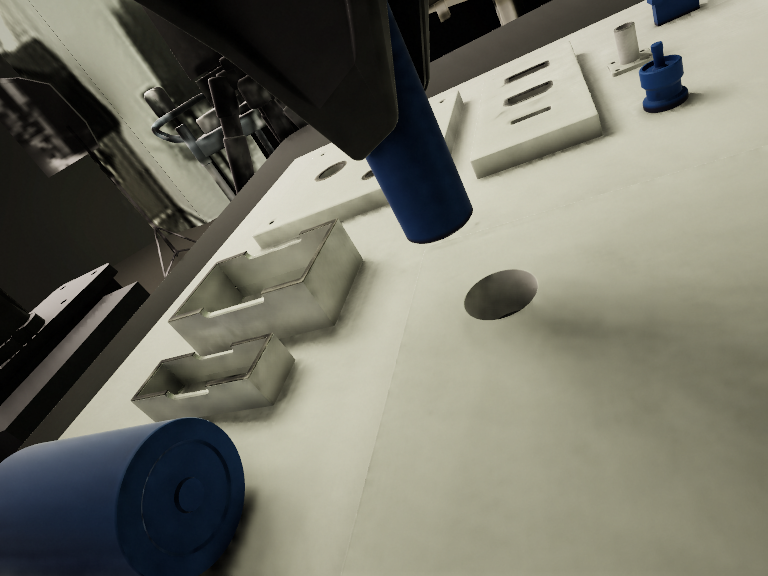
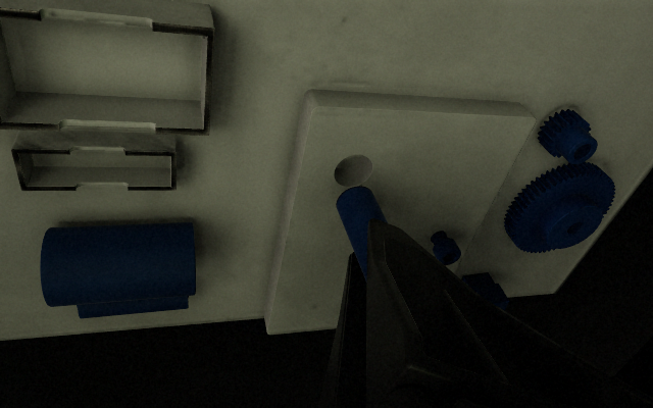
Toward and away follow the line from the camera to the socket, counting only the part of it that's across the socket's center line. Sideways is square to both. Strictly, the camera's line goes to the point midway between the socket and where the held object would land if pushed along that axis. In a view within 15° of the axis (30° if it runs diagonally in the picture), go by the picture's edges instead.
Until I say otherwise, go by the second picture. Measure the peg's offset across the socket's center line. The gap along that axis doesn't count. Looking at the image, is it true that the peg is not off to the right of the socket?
Yes
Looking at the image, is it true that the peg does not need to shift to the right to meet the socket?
No
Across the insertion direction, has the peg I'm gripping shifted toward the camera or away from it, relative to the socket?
It has shifted toward the camera.
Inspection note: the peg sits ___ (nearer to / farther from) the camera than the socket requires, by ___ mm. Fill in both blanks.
Nearer to, 5 mm
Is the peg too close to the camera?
Yes.
